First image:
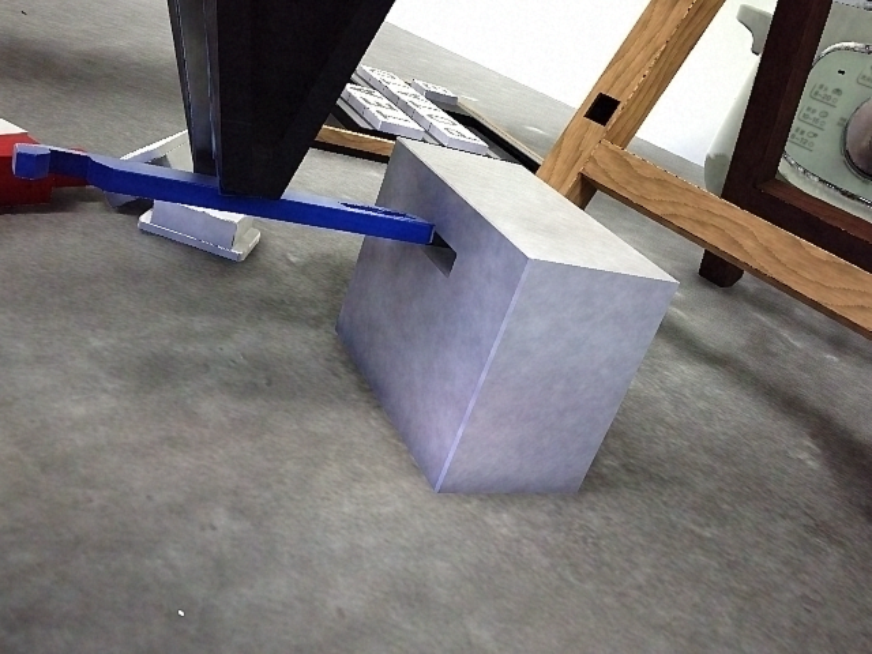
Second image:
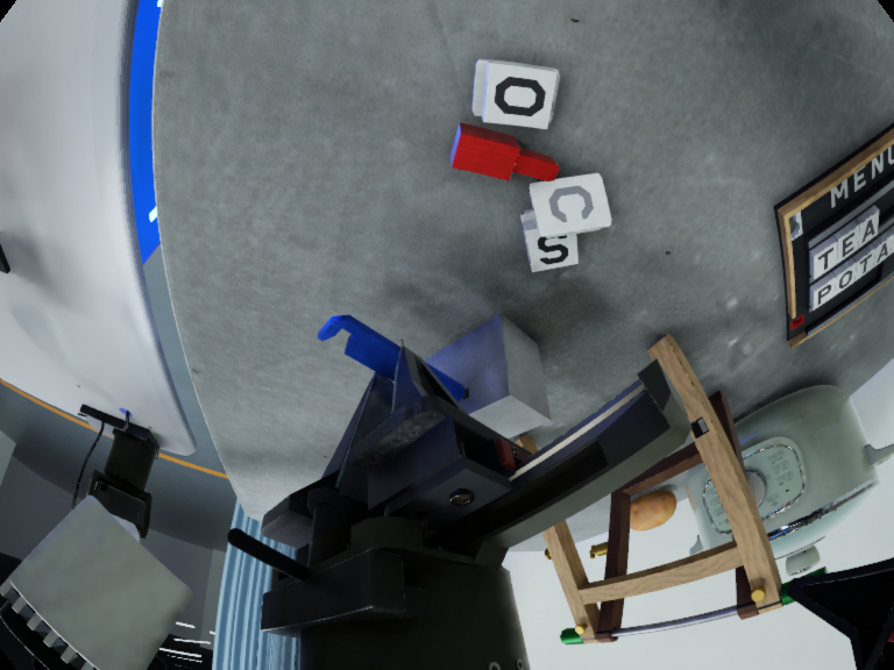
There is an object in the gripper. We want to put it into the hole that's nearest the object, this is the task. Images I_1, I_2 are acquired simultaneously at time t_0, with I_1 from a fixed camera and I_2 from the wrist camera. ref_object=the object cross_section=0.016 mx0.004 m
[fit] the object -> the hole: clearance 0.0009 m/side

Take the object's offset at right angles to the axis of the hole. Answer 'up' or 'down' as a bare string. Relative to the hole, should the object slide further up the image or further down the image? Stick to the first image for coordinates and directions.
down
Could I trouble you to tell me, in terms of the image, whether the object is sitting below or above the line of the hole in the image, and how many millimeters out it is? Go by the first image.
Above, 3 mm
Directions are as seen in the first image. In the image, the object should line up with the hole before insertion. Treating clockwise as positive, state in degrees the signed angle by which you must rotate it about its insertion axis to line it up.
+12°
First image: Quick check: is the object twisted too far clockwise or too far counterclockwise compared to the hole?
counterclockwise
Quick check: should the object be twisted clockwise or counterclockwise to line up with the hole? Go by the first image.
clockwise
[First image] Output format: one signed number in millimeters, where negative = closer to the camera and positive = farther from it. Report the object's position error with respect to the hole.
2
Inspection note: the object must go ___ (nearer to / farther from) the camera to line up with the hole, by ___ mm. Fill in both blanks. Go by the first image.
Nearer to, 2 mm
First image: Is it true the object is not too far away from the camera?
No
